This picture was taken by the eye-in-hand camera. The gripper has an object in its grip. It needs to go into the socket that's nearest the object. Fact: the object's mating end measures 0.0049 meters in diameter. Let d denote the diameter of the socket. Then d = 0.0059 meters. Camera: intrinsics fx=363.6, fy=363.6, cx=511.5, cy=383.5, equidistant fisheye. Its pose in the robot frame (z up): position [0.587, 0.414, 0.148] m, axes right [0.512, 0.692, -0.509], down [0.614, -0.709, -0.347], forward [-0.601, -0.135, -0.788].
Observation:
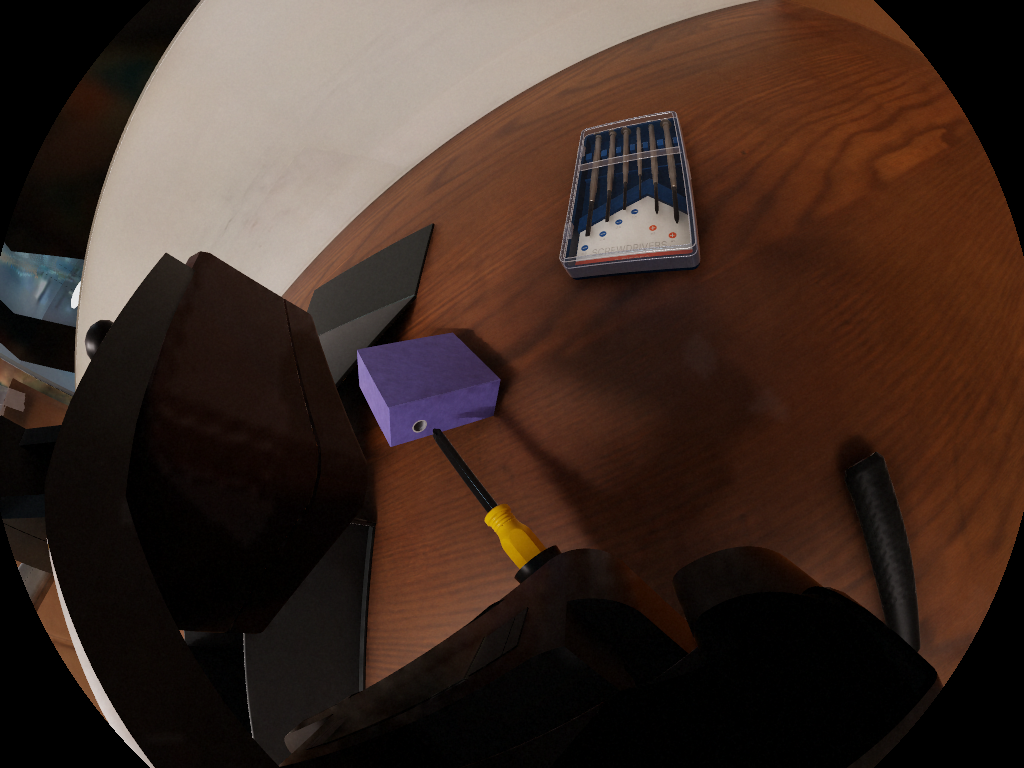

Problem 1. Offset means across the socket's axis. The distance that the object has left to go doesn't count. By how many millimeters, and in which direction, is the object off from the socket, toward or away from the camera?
3.0 mm toward the camera
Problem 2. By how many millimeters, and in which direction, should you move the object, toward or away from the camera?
3.0 mm away from the camera
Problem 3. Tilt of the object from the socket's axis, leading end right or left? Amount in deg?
Left, 1°
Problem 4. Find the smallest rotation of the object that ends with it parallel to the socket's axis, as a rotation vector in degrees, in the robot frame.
[0, -2, 0]
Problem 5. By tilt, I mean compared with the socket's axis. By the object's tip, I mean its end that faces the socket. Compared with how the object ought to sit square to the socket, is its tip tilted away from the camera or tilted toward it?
Toward it
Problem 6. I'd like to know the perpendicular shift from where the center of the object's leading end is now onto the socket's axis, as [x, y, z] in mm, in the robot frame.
[0.5, -5.2, -0.8]
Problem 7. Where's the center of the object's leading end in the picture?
(433, 429)
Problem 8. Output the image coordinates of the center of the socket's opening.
(419, 426)
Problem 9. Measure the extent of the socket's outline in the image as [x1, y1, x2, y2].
[413, 421, 425, 431]
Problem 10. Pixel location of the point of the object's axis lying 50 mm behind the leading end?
(500, 518)
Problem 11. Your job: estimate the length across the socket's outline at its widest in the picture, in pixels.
13 px
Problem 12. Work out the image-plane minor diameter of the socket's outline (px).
9 px
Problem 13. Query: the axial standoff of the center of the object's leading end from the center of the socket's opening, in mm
8.7 mm
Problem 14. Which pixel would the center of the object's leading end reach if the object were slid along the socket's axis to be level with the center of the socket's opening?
(425, 417)
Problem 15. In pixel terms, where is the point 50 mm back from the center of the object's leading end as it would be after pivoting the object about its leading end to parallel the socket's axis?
(498, 517)
